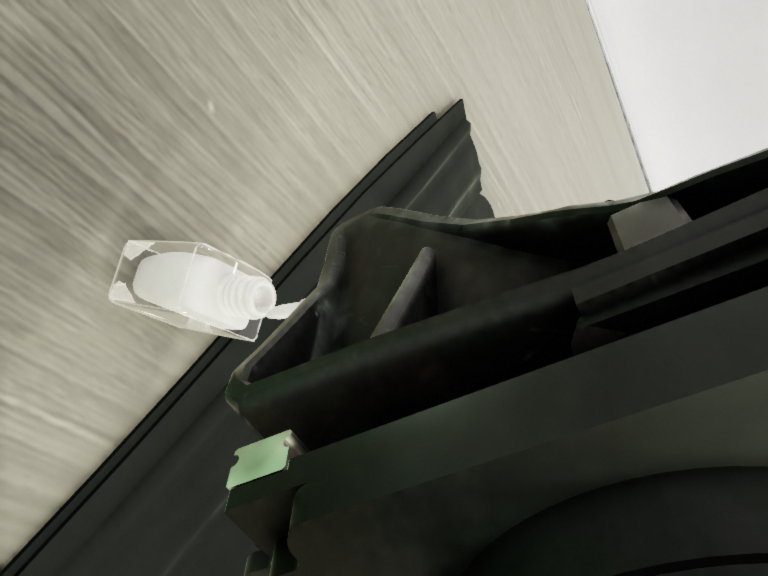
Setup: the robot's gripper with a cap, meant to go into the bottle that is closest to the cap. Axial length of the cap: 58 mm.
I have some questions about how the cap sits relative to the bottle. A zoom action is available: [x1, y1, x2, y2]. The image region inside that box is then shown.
[210, 270, 310, 370]
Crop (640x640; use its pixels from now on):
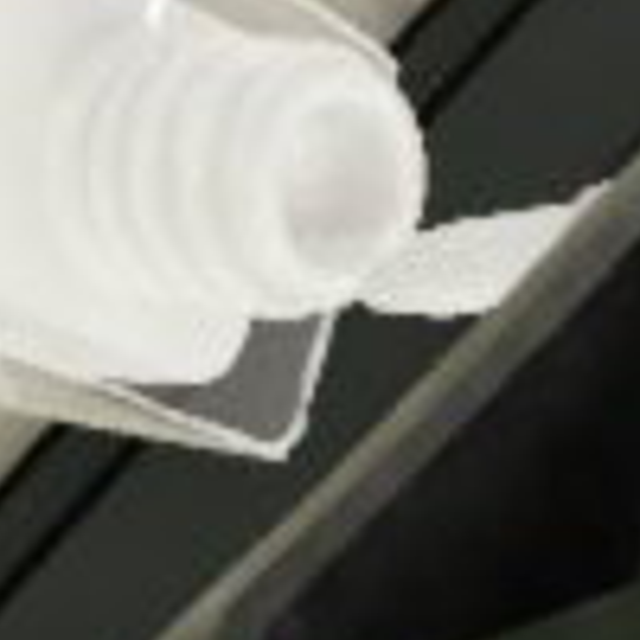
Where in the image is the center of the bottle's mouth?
(344, 185)
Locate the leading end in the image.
(376, 286)
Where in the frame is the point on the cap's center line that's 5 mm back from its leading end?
(469, 266)
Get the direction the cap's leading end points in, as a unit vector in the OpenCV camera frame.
[-0.84, 0.18, 0.52]
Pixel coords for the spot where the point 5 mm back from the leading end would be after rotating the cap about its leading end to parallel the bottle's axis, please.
(466, 298)
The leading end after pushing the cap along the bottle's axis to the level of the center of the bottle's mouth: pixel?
(300, 275)
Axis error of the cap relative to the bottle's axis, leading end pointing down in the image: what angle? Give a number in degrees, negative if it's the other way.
15
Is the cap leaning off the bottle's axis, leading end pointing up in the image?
No
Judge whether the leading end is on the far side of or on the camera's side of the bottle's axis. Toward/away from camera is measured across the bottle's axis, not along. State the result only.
Camera's side
